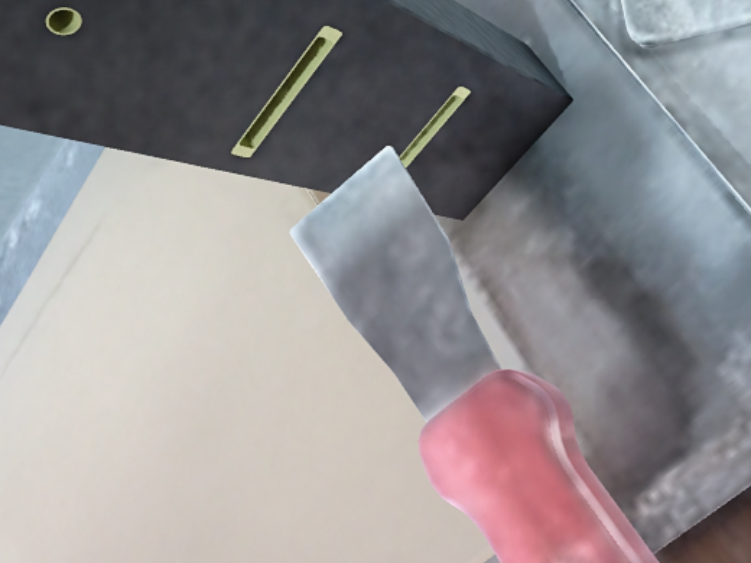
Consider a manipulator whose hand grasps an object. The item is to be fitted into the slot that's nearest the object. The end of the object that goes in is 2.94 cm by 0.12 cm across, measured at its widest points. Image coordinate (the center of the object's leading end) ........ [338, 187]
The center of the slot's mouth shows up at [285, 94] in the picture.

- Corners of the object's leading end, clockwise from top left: [288, 230], [386, 142], [389, 144], [292, 231]
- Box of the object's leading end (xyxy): [288, 142, 389, 231]
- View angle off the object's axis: 56 degrees
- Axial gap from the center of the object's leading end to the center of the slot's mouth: 30.0 mm
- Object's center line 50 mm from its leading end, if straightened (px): [461, 373]
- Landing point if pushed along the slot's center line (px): [275, 92]
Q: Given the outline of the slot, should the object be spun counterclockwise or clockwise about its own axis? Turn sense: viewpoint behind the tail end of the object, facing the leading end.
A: Counterclockwise
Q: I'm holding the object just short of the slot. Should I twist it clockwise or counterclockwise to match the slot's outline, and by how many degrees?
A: Counterclockwise, 11 degrees.
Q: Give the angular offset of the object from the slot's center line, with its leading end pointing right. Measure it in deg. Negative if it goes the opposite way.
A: 1
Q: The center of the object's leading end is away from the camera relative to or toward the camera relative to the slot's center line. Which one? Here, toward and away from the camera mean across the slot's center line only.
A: Toward
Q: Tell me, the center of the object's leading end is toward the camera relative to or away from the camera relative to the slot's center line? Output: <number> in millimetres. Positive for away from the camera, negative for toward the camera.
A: -2.1
